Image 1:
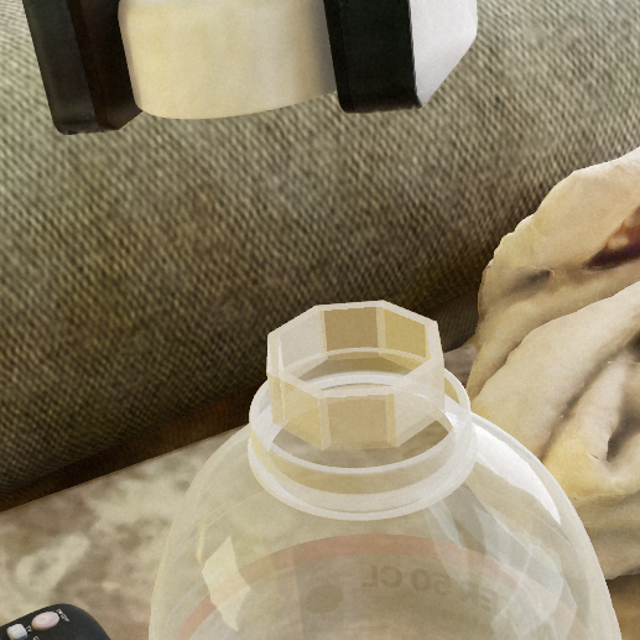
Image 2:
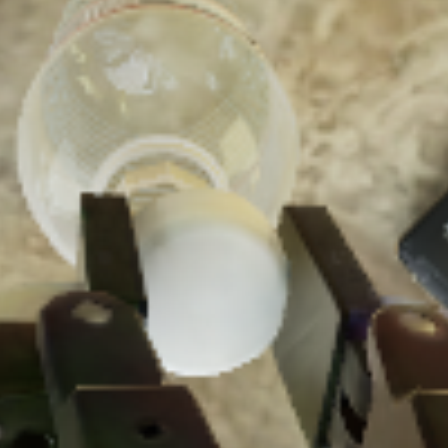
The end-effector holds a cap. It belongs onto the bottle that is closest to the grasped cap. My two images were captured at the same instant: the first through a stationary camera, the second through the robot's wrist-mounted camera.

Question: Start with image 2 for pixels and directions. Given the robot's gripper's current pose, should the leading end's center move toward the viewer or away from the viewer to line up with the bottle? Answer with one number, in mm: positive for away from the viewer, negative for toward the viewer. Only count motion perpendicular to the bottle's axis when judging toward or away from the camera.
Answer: 7.0
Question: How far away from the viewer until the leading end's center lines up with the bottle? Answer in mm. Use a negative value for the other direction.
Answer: 7.0
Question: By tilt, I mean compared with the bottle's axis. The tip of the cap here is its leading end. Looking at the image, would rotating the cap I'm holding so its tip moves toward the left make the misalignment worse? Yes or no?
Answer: Yes
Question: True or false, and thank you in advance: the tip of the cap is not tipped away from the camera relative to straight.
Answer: True
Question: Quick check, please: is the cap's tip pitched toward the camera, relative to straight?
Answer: Yes
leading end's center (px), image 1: [266, 70]
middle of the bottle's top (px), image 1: [352, 346]
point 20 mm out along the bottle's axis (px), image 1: [341, 196]
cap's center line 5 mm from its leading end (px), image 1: [257, 21]
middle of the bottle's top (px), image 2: [162, 229]
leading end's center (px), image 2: [195, 269]
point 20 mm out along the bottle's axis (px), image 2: [163, 270]
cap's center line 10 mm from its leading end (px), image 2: [204, 298]
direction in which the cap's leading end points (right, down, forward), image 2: [0.02, -0.39, 0.92]
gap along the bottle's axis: 37.8 mm
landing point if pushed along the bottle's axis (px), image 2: [186, 191]
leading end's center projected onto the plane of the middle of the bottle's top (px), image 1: [298, 378]
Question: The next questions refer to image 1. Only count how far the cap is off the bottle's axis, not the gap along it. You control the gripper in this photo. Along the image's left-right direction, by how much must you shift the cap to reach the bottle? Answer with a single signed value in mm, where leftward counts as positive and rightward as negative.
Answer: -6.5 mm
